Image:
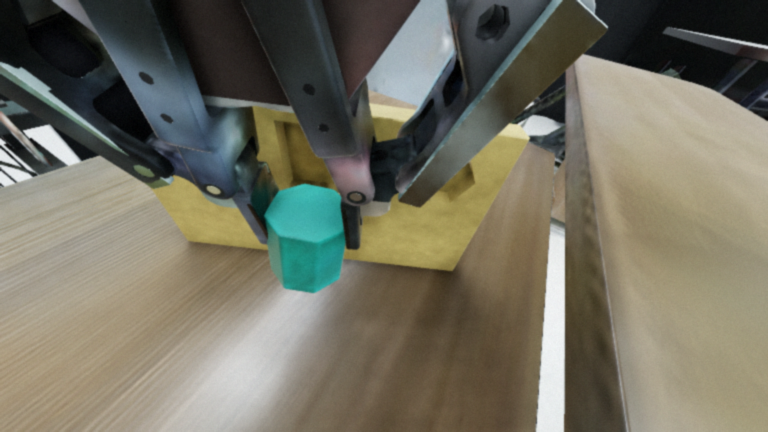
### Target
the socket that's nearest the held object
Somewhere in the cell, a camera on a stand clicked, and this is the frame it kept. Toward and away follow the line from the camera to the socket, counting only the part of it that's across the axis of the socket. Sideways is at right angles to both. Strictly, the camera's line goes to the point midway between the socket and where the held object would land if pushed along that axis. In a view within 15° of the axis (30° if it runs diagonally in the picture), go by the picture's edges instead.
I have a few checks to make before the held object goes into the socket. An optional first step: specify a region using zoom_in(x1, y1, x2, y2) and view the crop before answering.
zoom_in(210, 100, 480, 370)
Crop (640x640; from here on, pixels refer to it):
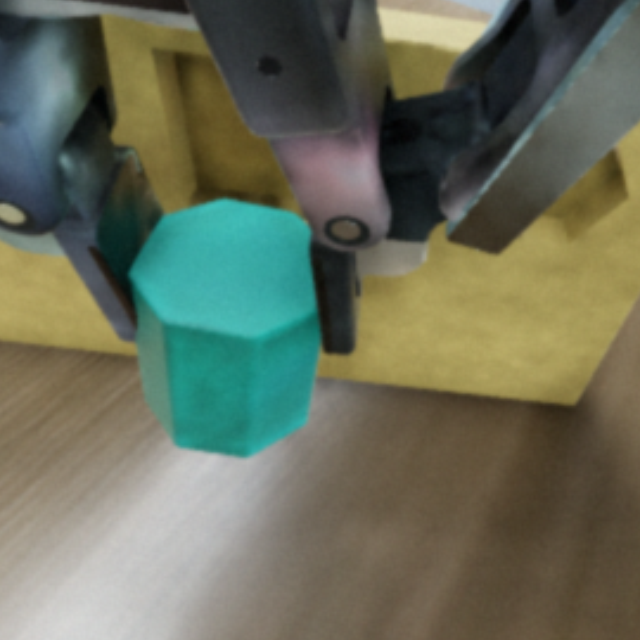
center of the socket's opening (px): (252, 148)
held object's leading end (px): (256, 272)
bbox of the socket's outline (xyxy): [151, 47, 337, 228]
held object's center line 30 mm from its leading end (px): (220, 369)
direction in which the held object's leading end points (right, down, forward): [0.05, -0.67, 0.74]
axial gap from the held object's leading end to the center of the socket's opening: 20.4 mm
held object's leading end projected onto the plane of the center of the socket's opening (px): (275, 218)
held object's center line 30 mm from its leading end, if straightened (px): (220, 374)

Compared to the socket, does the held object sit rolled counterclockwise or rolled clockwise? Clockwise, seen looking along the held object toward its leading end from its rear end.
clockwise

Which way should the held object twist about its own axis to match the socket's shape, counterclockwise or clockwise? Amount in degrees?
counterclockwise, 5 degrees

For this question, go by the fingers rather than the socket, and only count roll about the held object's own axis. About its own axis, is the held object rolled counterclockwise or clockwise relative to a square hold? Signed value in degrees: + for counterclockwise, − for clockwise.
-8

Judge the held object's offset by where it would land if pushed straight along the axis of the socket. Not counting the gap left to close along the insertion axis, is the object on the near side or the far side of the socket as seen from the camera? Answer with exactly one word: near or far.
far

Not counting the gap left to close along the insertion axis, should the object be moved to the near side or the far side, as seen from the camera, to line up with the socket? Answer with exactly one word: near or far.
near

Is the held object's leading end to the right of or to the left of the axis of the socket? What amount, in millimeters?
right, 11.5 mm

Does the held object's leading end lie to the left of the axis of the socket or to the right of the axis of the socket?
right
